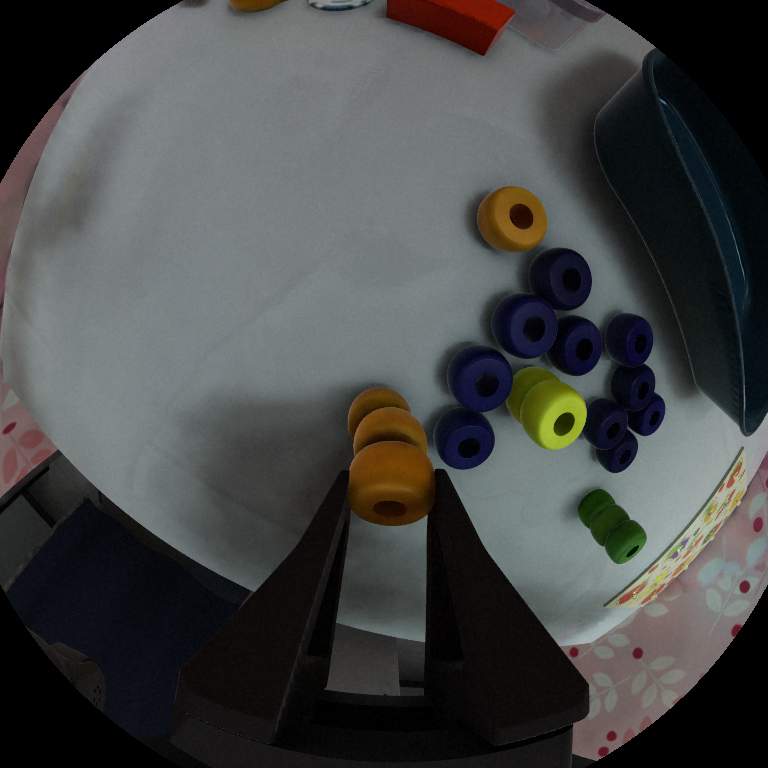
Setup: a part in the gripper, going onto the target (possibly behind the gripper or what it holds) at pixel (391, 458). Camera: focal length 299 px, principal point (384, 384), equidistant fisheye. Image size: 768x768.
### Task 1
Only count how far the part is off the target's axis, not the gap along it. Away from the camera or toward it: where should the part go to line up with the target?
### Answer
Away from it

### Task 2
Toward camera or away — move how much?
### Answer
2.2 mm away from the camera.

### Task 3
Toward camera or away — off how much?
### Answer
2.2 mm toward the camera.

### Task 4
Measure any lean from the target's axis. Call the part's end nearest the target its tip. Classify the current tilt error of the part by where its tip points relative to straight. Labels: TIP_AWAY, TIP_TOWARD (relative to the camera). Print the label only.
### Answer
TIP_TOWARD

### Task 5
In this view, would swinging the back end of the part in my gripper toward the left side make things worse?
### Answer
Yes

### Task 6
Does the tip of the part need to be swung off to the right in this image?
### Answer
No.
